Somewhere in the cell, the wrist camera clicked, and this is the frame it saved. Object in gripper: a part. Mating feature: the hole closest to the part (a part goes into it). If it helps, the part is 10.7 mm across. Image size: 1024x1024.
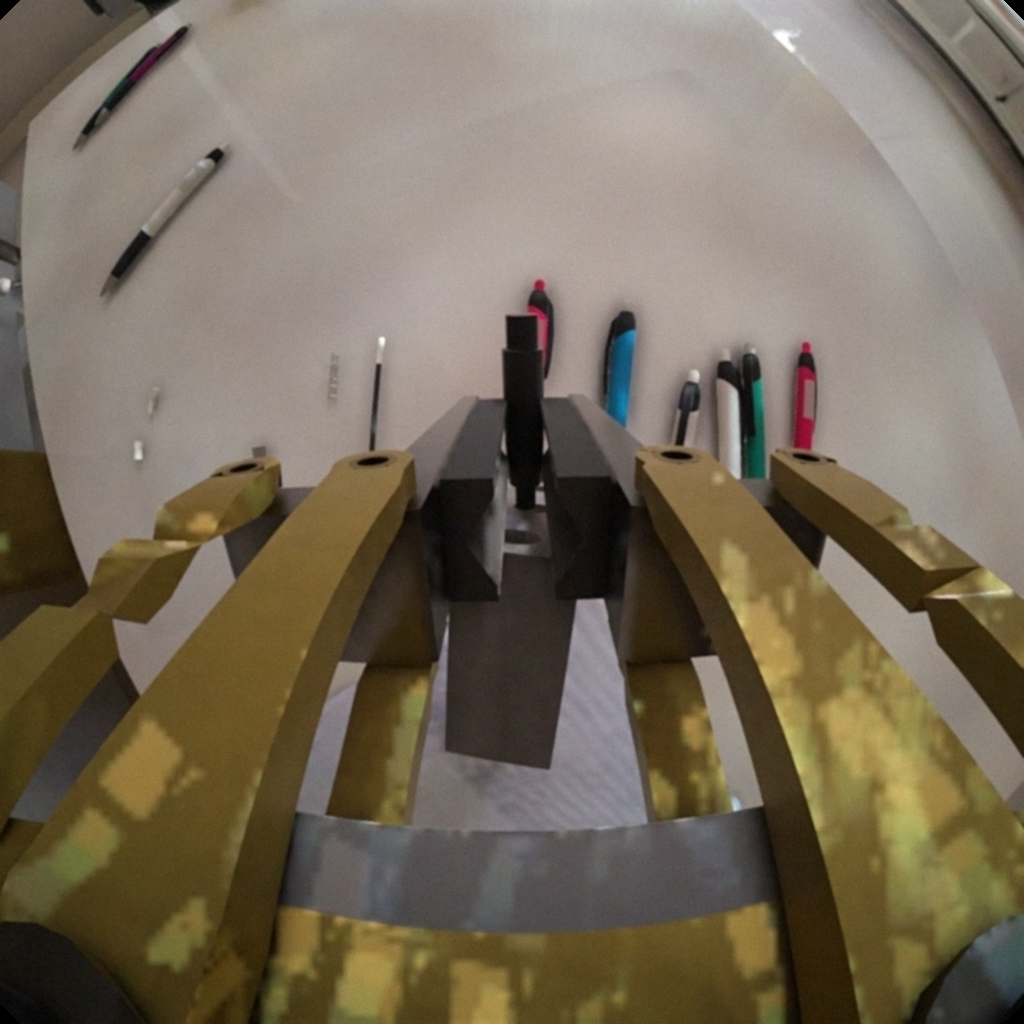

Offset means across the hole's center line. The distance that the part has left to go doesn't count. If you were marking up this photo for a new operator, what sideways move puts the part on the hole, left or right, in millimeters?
Right, 2.3 mm
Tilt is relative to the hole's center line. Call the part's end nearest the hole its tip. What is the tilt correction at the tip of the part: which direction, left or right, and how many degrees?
Left, 6°
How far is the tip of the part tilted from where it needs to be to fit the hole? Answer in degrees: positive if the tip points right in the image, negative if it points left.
+6°
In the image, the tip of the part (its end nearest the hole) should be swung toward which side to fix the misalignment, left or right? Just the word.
left
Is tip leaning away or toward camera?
away
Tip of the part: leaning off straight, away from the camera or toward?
Away
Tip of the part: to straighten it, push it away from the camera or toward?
Toward
